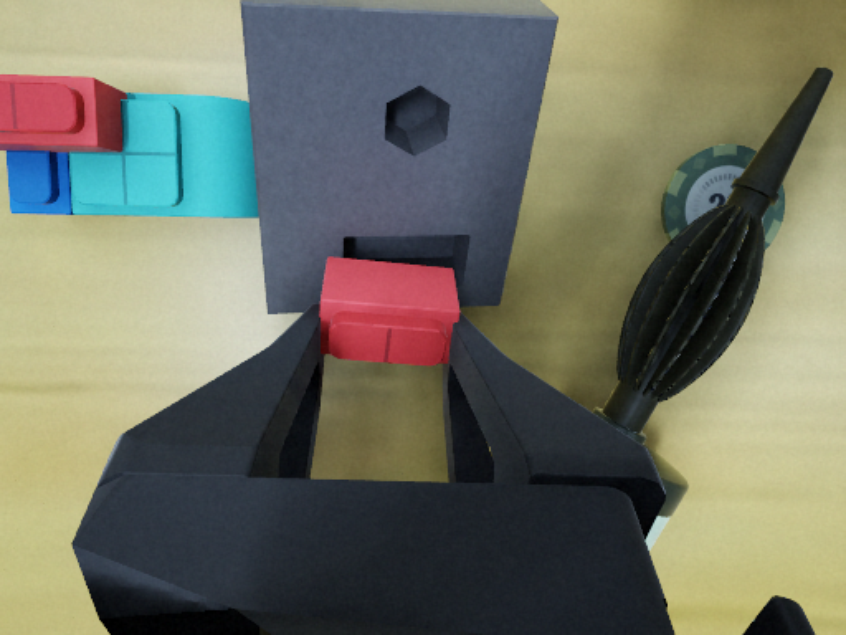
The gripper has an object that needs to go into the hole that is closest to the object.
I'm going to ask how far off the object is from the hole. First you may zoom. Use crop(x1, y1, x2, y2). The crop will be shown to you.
crop(230, 110, 560, 440)
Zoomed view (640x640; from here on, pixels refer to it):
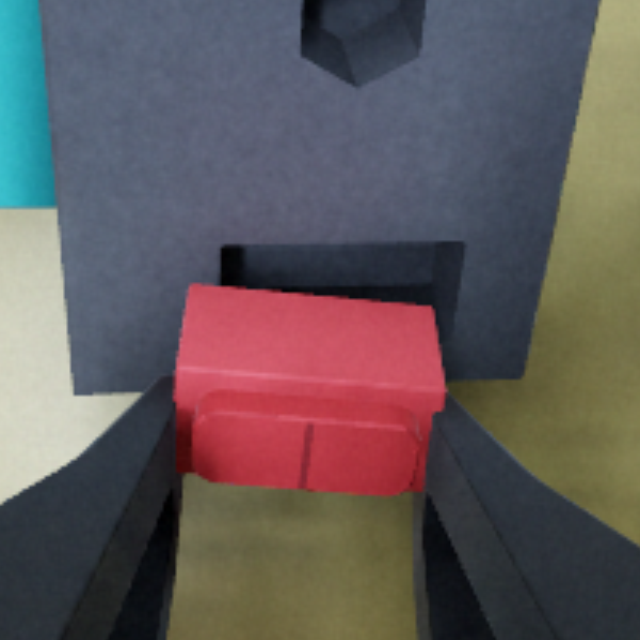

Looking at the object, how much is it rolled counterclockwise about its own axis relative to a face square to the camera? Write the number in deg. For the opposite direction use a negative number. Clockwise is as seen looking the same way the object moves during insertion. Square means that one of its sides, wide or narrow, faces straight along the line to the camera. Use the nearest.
-5.6

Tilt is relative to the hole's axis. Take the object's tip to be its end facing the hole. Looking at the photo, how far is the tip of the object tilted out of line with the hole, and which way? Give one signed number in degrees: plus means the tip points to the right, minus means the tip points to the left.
6.1°

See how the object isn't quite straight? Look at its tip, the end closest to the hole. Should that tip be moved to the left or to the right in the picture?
Left

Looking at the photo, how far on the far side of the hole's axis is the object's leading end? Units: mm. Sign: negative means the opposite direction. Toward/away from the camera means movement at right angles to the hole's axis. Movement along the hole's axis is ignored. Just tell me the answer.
3

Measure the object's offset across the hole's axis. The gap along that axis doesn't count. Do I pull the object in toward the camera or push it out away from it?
Pull it in toward the camera, 3 mm.

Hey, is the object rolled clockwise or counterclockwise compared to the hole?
Clockwise

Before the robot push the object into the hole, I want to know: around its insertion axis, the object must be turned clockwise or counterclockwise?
Counterclockwise

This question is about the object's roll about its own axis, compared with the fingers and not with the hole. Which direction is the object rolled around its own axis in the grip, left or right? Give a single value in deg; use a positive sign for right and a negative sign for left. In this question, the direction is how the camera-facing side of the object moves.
2.7

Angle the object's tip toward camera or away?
toward

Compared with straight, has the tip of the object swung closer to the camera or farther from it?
farther
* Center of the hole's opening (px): (341, 295)
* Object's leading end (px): (306, 346)
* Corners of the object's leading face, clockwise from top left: (189, 282), (434, 306), (416, 404), (183, 384)
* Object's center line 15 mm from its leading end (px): (306, 412)
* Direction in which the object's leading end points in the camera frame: [-0.04, -0.57, 0.82]
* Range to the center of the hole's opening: 16.8 cm
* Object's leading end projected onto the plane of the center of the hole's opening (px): (301, 320)
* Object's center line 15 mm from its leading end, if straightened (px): (321, 419)
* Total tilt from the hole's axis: 8.6°
